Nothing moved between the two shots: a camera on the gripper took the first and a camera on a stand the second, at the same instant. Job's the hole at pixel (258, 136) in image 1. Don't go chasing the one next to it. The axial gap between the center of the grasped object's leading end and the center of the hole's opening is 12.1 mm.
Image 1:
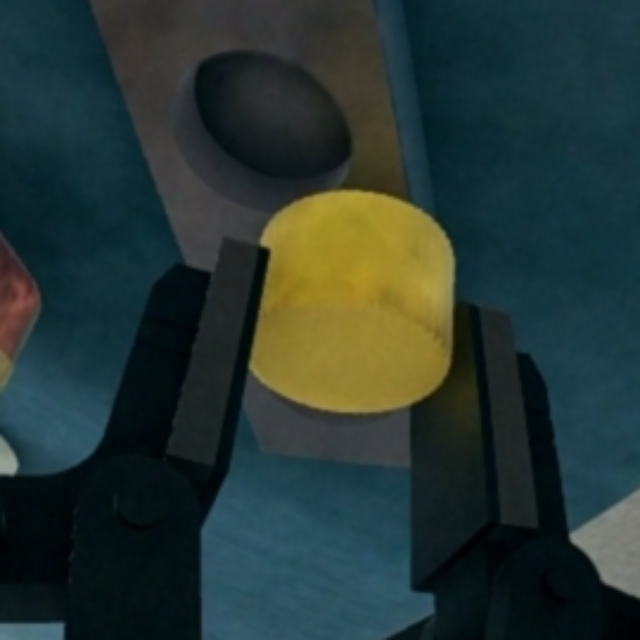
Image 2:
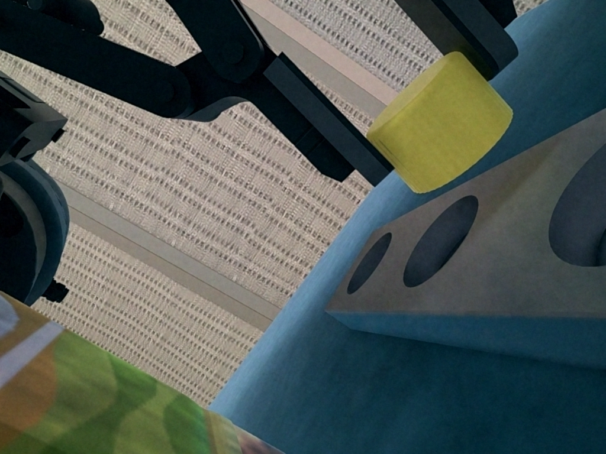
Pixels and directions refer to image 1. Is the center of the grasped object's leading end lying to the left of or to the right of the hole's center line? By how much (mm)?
right, 22.4 mm

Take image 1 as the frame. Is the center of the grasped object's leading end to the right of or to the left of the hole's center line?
right

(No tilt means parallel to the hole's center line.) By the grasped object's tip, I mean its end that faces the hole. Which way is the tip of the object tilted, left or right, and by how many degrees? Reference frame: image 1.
Left, 11 degrees

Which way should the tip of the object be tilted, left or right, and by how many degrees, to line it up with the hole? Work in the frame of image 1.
Right, 11 degrees

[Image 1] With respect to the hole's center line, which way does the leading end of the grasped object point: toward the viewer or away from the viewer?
toward

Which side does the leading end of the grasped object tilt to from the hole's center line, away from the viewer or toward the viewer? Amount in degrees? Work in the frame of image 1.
toward, 5 degrees

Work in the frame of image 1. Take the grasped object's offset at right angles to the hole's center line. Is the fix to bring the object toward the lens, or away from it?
Toward the lens, 3.9 mm.

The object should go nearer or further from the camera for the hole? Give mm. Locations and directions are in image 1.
Nearer, 3.9 mm.
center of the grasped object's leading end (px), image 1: [356, 258]
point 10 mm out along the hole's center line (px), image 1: [237, 170]
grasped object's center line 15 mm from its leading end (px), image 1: [347, 338]
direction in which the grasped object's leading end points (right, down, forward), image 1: [0.15, -0.70, 0.70]
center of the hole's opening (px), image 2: [438, 240]
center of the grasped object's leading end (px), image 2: [459, 151]
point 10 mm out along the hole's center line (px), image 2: [409, 220]
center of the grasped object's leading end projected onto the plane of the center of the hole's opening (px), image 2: [497, 178]
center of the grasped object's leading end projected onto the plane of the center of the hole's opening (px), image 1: [373, 211]

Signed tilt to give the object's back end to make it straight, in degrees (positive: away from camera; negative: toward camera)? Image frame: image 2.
+5°

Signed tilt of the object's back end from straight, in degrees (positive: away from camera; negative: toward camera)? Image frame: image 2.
-5°
